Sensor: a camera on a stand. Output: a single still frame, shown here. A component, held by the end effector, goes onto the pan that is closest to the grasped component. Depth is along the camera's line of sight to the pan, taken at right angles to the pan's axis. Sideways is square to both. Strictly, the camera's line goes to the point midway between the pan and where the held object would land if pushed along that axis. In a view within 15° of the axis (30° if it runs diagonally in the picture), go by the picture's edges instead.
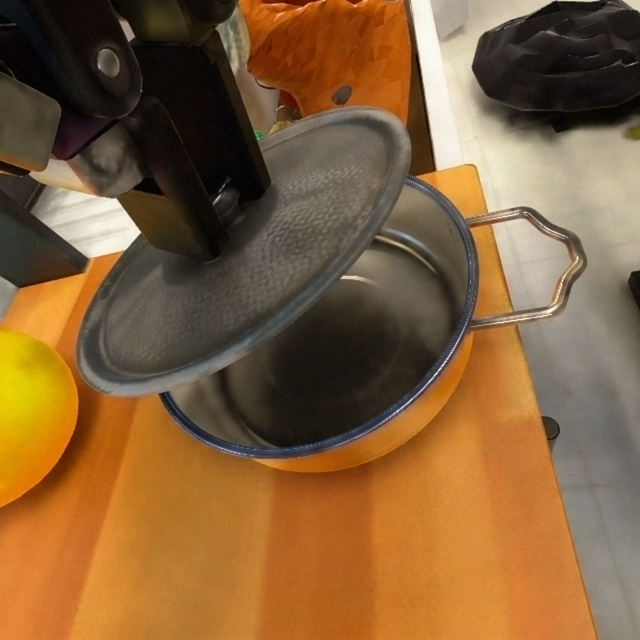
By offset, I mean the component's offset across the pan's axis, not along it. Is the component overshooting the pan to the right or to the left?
left
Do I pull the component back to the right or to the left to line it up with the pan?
right
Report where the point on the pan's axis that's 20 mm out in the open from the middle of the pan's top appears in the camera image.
(264, 236)
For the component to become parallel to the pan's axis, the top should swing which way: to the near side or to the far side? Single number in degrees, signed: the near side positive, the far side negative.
13.0
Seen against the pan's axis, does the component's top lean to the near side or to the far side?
far side
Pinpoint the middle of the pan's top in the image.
(295, 283)
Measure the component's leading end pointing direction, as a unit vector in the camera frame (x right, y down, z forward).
[0.49, 0.61, 0.62]
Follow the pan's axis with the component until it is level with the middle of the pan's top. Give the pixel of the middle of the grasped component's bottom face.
(266, 279)
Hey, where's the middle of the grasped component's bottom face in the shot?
(231, 233)
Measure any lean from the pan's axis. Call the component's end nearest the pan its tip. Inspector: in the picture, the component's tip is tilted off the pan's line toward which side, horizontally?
Right
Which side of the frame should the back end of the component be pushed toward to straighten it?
Right
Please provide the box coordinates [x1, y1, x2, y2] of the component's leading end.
[83, 114, 412, 400]
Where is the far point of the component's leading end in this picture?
(204, 184)
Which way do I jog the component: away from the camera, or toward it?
toward
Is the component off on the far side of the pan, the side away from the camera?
Yes
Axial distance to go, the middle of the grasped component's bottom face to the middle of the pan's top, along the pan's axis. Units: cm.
2.05 cm
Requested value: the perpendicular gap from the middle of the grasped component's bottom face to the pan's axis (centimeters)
1.04
